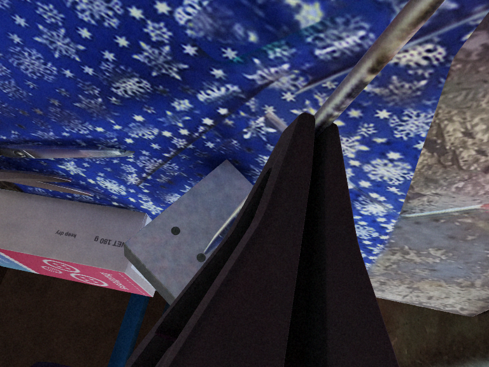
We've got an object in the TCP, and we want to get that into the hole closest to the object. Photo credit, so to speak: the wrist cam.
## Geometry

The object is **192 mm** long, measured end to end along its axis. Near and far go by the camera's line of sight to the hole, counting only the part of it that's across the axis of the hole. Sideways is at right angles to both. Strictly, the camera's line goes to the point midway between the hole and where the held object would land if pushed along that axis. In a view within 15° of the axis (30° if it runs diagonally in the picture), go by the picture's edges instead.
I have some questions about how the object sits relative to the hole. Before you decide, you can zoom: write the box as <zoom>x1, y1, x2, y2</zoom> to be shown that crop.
<zoom>140, 210, 240, 310</zoom>
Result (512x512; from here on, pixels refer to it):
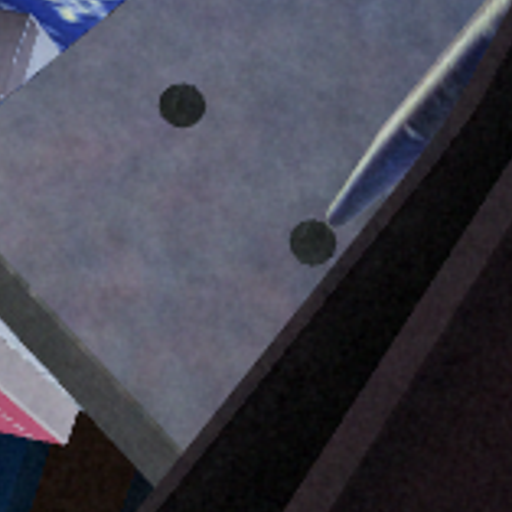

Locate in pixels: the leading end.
(335, 220)

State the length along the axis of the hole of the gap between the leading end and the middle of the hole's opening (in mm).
20.1 mm

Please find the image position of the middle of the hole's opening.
(313, 242)

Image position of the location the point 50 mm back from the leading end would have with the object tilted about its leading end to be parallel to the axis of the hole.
(429, 65)

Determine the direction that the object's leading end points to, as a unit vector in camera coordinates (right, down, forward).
[-0.29, 0.38, 0.88]

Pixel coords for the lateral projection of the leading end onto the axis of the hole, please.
(341, 194)

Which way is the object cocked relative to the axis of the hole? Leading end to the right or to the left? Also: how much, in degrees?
Left, 3°

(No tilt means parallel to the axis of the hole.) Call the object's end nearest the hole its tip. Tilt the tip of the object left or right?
Right

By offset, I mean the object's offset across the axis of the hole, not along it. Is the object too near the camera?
Yes

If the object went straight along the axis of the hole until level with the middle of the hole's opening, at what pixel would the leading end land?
(306, 267)

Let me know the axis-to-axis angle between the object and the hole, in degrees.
3°
